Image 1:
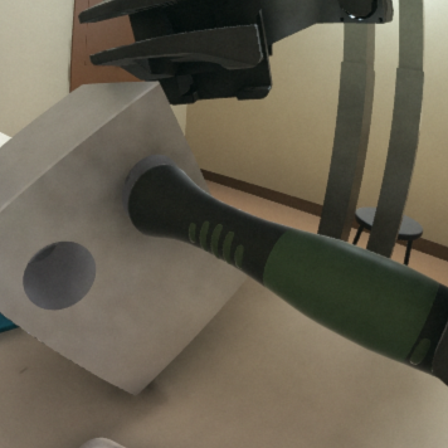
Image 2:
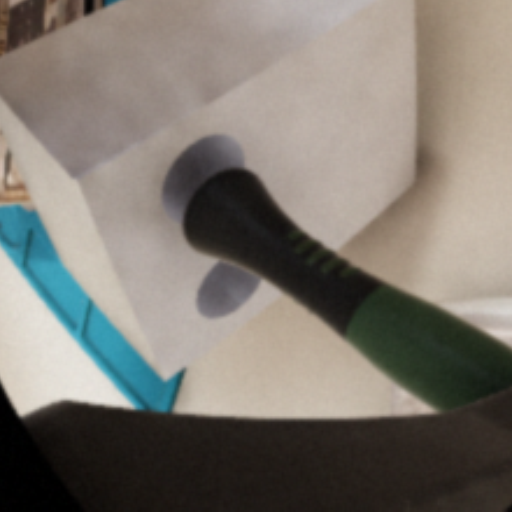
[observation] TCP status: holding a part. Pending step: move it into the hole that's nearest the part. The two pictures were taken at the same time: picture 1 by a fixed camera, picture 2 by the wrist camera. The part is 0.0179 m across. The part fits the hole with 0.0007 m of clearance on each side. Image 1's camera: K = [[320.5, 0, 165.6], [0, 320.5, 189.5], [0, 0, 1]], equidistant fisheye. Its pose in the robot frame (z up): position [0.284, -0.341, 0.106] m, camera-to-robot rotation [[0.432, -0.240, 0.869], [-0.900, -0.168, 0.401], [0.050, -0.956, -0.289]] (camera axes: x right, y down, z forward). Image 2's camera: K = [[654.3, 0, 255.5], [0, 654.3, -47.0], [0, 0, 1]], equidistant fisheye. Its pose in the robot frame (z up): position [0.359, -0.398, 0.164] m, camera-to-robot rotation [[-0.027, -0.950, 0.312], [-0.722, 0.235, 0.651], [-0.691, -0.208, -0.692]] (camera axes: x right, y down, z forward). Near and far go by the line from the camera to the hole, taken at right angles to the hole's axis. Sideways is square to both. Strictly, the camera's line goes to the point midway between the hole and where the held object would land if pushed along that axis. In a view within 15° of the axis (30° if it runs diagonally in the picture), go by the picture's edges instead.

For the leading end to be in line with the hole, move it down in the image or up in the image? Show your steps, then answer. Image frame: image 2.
Leading end at [215, 205], hole at [204, 180]
Gap along the axis ≈ 4.4 mm
Pushed straight in, it lands at [201, 193]
Its miss has a component of 12.9 px down in the image
Scale that way ≈ 5.26 px/mm
Offset = 12.9 / 5.26 = 2.5 mm
So: up
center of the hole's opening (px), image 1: [153, 190]
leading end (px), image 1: [154, 198]
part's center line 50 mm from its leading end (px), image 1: [349, 290]
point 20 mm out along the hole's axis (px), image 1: [207, 215]
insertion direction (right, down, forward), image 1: [-0.60, -0.26, 0.75]
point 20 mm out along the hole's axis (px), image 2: [277, 234]
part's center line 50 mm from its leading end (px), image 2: [438, 357]
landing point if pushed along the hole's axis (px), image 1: [144, 193]
